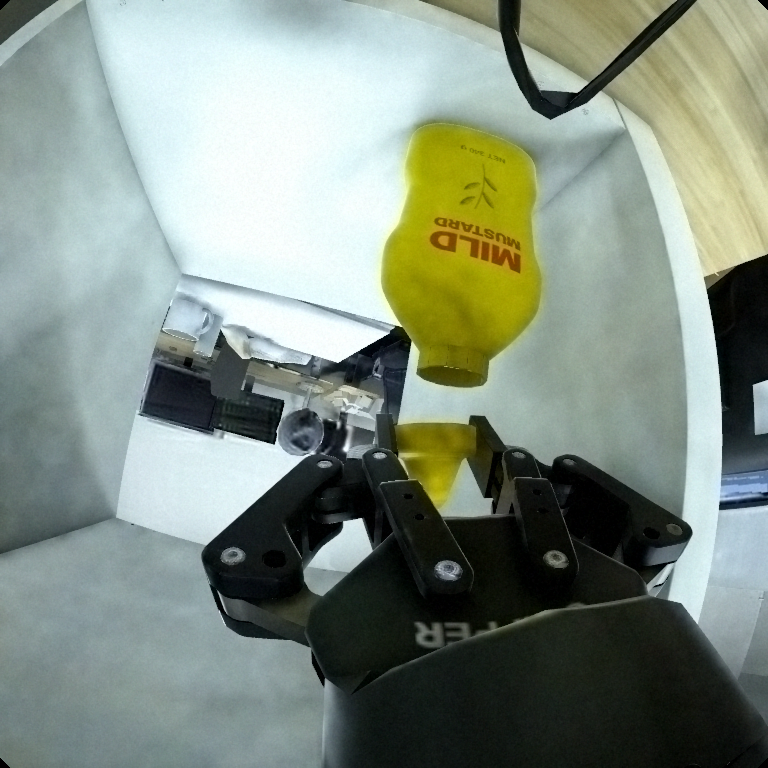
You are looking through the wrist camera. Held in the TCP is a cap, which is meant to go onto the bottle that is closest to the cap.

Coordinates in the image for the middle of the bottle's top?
[451, 377]
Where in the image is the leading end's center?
[432, 428]
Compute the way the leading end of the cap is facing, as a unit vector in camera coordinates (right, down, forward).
[0.02, -0.97, 0.26]
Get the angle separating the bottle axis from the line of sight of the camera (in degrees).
73
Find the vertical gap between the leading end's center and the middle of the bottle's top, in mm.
24
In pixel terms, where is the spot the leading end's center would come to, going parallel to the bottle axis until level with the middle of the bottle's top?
[440, 377]
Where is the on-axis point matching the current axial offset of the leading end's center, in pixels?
[443, 429]
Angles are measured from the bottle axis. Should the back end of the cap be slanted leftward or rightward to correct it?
It should be slanted leftward.
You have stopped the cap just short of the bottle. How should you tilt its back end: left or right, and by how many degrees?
Left, 9°
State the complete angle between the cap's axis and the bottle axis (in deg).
9
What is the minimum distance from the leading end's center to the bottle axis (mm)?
5
